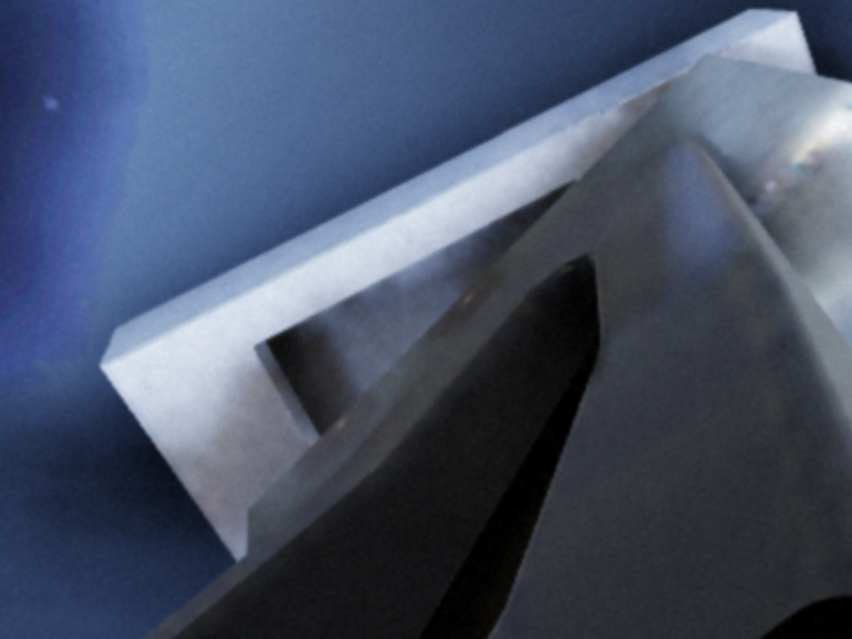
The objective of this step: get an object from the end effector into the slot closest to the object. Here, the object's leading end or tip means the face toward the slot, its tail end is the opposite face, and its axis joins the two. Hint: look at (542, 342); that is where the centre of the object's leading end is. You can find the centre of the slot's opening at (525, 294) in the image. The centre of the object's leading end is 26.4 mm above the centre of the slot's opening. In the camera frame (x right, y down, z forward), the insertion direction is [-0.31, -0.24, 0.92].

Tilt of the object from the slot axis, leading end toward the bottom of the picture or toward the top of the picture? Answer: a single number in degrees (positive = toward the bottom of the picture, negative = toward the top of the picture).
-1

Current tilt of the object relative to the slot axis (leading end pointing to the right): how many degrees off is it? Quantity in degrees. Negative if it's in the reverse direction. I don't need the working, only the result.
0

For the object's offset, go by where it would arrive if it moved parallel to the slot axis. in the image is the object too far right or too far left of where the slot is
too far left

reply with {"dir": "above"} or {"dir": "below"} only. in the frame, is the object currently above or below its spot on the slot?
{"dir": "above"}

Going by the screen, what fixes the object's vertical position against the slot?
Bring it lower

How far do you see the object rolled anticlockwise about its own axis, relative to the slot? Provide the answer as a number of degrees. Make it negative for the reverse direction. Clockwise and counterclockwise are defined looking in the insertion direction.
18

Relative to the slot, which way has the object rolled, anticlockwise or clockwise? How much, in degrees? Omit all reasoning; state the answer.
18 degrees anticlockwise

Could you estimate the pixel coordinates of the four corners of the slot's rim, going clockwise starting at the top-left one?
(246, 349), (712, 107), (765, 246), (332, 485)

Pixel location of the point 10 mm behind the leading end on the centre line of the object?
(569, 379)

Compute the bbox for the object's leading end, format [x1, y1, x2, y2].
[242, 53, 814, 616]

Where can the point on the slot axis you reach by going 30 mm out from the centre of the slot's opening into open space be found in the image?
(594, 379)

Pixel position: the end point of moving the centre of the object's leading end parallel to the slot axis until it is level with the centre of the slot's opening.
(490, 273)
